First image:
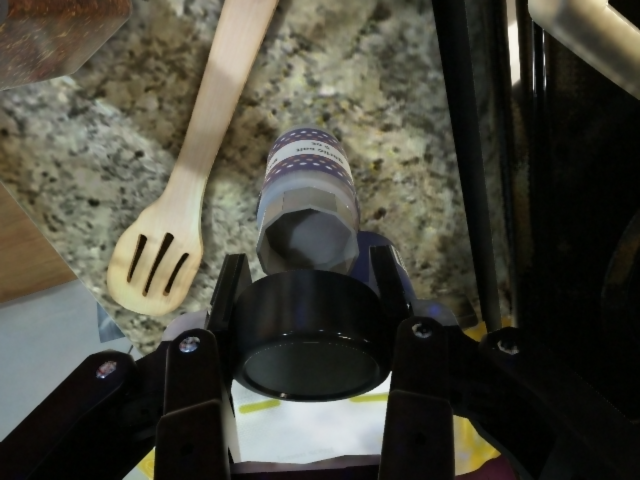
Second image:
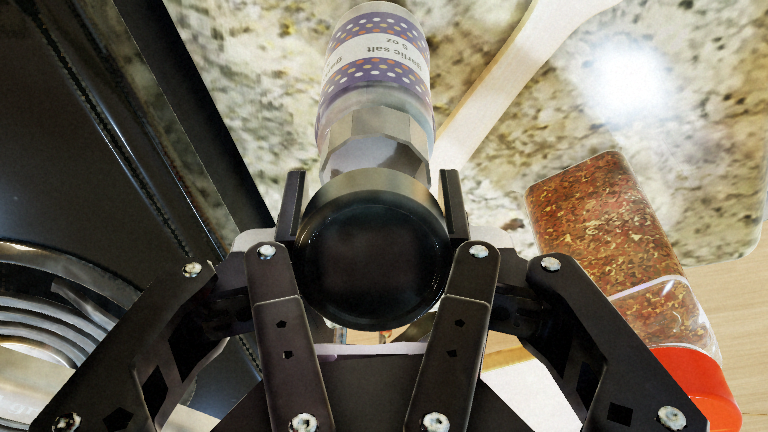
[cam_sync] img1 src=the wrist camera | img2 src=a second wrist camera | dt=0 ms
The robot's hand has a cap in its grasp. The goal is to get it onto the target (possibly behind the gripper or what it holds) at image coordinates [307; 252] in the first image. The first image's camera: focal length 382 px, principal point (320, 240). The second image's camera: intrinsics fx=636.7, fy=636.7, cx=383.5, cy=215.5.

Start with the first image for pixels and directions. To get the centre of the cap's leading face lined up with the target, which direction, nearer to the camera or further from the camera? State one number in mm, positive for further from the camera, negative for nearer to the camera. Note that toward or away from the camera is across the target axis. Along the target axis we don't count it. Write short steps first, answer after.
The first image: leading end at (308, 310), target at (307, 252)
The second image: leading end at (374, 234), target at (375, 180)
Let g be the gap along the axis, d the offset away from the first image's camera, and s the offset to the right in the first image
s ≈ 0.1 mm
In the first image it looks 18.3 mm out along the axis: 0.53 g + 0.85 d = 18.3
In the second image it looks 16.6 mm out along the axis: 0.6 g - 0.8 d - 0.04 s = 16.6
Solving: g = 30.8 mm, d = 2.3 mm
Final answer: -2.3
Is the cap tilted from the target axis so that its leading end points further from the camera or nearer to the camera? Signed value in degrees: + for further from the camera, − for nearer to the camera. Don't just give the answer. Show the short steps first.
Leading end at (308, 310)
20 mm back along its center line: (310, 371)
If it were straight, that would be at (308, 359)
The difference has a component of 14.7 px further from the camera
At about 2.54 px/mm, that's 14.7 / 2.54 = 5.8 mm
Its rear end leans asin(5.8 / 20) = 17° that way, so its leading end points nearer to the camera
Final answer: -17
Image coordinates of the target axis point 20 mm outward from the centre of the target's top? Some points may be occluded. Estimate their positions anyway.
(307, 283)
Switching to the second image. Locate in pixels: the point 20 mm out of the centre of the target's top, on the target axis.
(374, 217)
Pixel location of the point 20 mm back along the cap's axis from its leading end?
(373, 264)
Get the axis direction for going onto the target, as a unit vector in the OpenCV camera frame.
[0.00, -0.64, 0.76]
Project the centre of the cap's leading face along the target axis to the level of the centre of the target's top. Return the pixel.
(375, 175)
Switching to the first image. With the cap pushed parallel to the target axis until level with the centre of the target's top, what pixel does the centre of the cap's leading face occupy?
(307, 257)
